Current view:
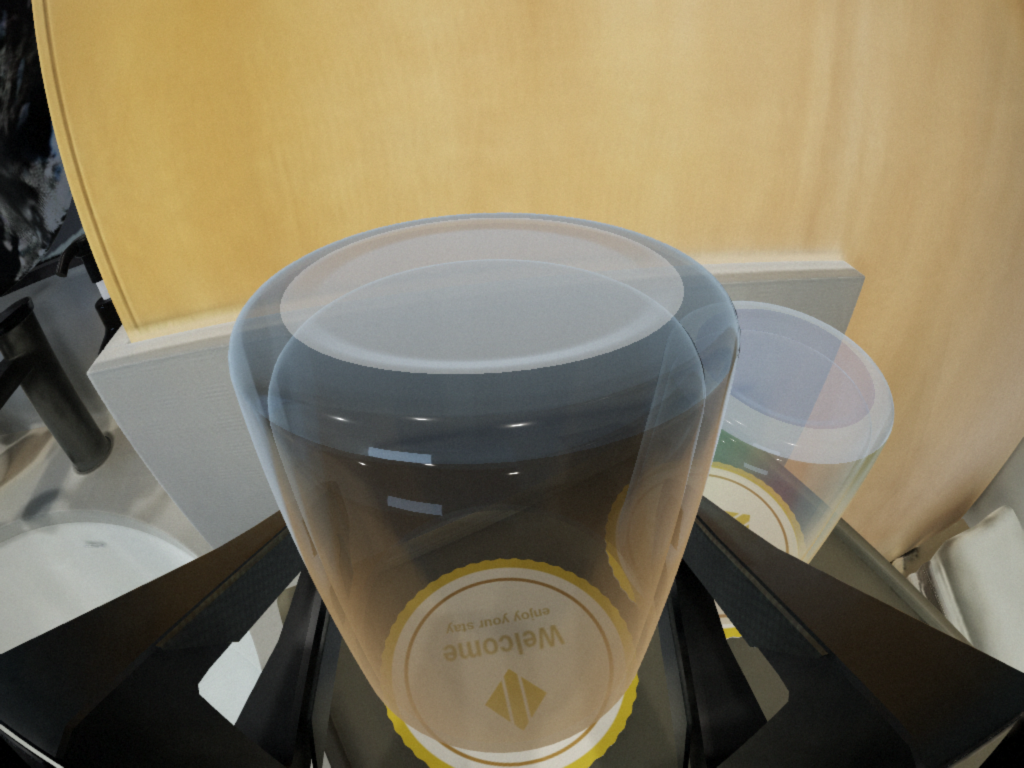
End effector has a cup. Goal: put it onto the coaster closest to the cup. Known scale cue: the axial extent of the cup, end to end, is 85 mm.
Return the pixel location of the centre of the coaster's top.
(507, 666)
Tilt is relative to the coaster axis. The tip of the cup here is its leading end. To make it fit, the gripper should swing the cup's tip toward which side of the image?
Right
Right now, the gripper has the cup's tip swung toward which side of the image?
Left
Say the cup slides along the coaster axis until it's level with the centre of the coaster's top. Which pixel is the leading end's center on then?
(506, 657)
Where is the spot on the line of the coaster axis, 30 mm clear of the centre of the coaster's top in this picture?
(503, 632)
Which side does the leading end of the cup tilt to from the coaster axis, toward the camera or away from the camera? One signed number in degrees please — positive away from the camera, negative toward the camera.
-5
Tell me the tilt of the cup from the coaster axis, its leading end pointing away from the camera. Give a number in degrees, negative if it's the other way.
-5
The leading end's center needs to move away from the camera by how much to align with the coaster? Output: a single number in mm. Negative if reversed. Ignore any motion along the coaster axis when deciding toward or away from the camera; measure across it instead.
-3
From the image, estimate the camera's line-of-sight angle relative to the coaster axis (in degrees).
17 deg
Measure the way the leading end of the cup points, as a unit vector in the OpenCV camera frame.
[0.01, 0.83, 0.56]
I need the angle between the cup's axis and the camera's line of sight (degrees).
29 deg
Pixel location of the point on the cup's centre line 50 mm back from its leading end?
(490, 466)
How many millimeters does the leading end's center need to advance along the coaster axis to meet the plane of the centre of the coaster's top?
37 mm
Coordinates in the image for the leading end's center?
(500, 611)
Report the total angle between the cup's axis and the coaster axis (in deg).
6 deg
